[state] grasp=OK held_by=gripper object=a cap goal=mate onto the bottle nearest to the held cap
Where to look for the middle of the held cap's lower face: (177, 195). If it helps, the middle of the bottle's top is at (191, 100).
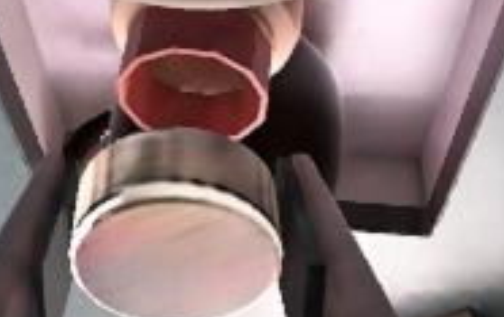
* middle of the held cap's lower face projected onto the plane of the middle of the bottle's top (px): (192, 99)
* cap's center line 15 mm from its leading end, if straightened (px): (167, 259)
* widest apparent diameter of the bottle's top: 151 px
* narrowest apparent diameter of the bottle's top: 93 px
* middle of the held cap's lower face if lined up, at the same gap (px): (175, 196)
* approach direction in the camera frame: [0.13, -0.80, 0.58]
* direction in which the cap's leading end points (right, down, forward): [0.01, -0.69, 0.73]
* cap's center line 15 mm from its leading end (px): (176, 252)
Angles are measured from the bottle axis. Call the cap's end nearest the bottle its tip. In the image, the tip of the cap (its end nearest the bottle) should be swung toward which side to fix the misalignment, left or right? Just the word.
right
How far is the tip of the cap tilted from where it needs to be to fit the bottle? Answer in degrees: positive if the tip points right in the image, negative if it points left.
-6°
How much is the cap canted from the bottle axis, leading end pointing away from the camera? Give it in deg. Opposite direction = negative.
+11
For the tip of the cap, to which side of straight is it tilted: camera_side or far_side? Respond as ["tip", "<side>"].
["tip", "far_side"]
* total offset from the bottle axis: 0.6 mm
